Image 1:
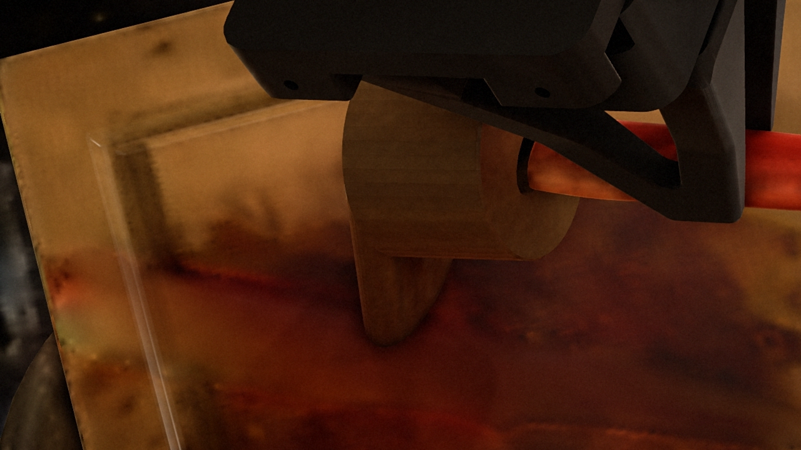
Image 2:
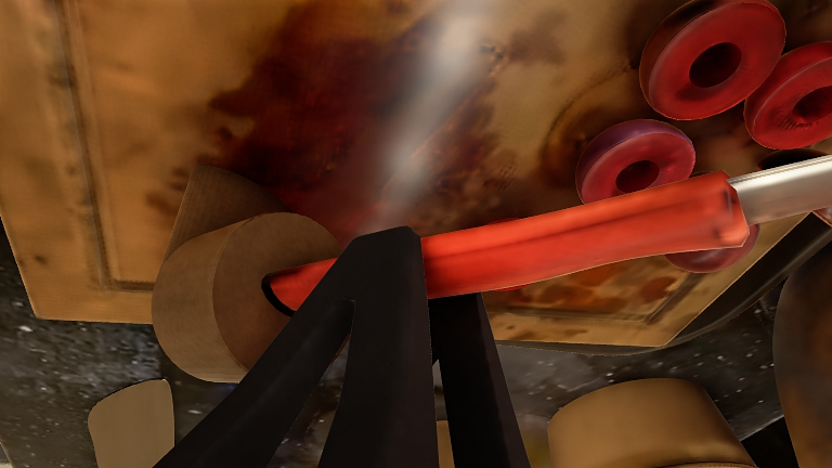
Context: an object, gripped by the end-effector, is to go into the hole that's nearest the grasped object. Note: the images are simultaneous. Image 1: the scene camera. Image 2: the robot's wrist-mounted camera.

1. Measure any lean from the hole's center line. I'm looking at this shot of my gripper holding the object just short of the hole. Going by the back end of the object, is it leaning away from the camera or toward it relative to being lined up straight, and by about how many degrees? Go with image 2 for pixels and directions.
Away from the camera, 3°
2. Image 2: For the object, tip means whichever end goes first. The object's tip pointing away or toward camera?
toward
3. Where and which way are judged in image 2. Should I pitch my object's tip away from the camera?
Yes.
